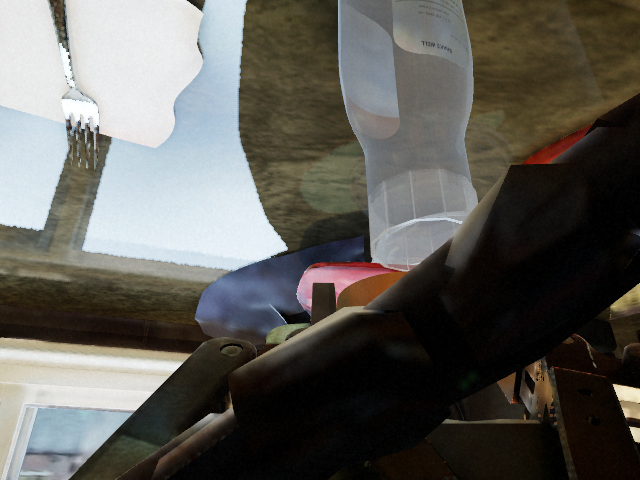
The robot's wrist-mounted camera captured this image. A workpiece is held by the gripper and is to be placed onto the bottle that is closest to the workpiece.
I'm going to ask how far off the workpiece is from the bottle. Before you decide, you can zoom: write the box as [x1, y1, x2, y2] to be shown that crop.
[280, 90, 550, 360]
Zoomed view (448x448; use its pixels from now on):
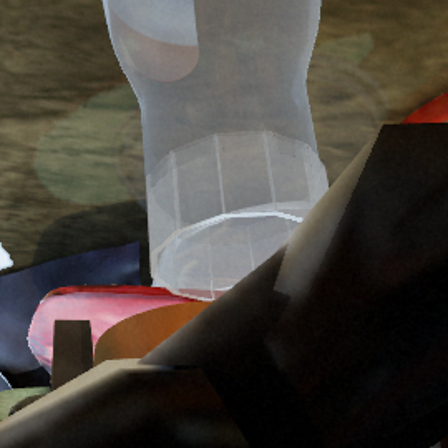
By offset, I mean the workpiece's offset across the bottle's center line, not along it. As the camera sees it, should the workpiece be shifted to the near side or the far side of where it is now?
the far side
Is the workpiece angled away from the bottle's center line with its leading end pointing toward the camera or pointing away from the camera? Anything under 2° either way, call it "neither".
neither
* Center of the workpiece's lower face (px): (205, 349)
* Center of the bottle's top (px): (242, 260)
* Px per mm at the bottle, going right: 4.7
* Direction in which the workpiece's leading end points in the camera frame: [0.01, -0.87, 0.50]
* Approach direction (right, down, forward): [0.00, -0.87, 0.50]
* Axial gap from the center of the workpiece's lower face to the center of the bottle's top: 22.1 mm
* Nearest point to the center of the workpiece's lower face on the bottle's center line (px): (253, 354)
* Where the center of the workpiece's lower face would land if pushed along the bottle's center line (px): (197, 254)
